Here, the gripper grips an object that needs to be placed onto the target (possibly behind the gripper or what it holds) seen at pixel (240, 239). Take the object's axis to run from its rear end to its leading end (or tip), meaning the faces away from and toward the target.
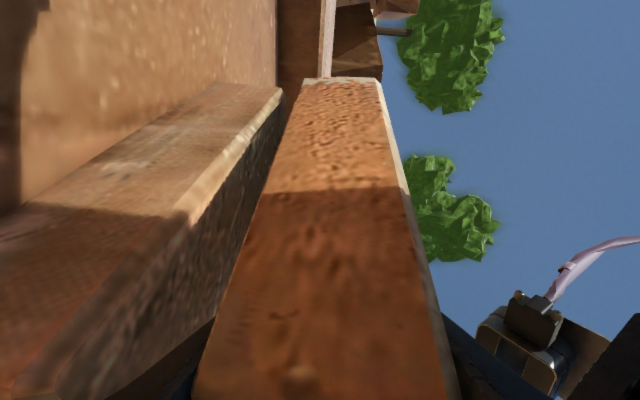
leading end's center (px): (288, 233)
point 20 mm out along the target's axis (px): (279, 245)
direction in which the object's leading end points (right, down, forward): [-1.00, -0.01, 0.08]
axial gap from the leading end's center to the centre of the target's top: 23.4 mm
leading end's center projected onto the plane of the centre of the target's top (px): (243, 226)
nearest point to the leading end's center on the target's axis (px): (286, 246)
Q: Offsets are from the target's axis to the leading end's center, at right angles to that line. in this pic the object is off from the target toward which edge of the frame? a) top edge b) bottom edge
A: a
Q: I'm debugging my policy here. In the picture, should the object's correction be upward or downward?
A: Downward
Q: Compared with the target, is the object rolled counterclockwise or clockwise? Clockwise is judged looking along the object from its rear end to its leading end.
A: counterclockwise
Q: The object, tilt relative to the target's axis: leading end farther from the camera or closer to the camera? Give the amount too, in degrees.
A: 0°
